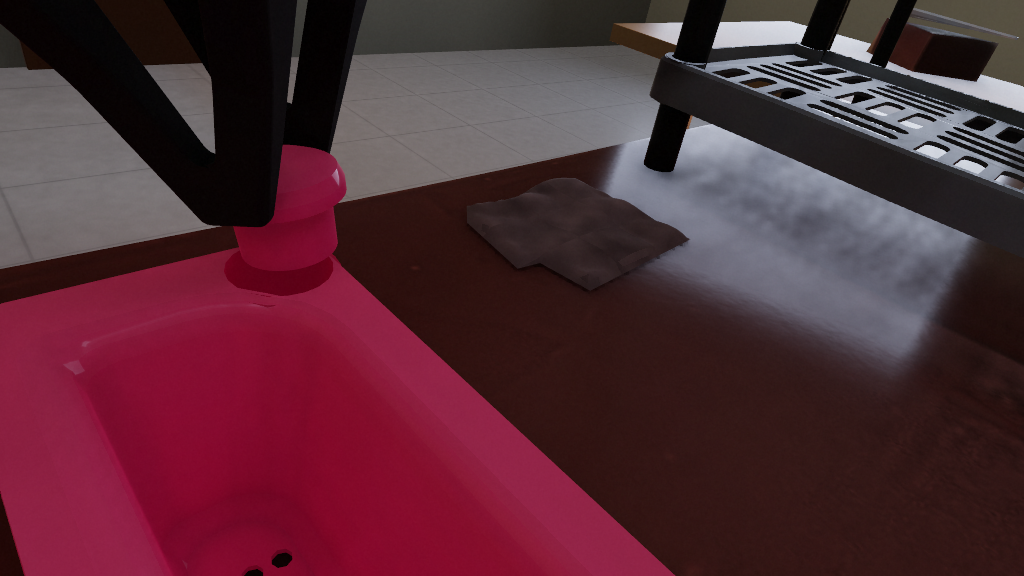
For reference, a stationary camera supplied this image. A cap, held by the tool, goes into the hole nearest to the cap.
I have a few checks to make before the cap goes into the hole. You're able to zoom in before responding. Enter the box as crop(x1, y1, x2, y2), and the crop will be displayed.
crop(190, 150, 410, 370)
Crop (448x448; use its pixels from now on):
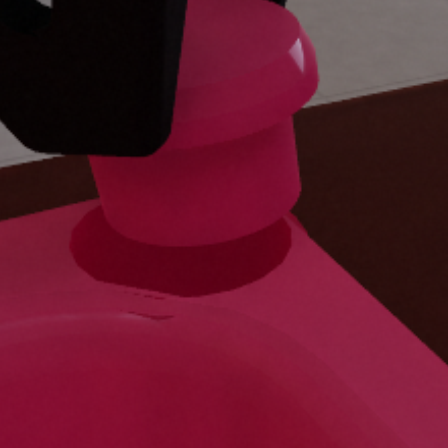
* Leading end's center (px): (204, 196)
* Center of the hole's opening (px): (183, 238)
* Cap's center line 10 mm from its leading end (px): (189, 119)
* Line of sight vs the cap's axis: 61.0°
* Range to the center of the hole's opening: 15.4 cm
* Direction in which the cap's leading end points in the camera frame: [-0.03, 0.83, 0.56]
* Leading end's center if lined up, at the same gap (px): (182, 216)
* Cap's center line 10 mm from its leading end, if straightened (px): (201, 120)
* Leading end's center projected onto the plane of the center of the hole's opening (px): (205, 217)
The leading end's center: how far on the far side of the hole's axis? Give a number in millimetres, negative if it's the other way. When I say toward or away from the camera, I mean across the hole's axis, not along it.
+4.4
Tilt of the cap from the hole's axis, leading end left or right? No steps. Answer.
Right
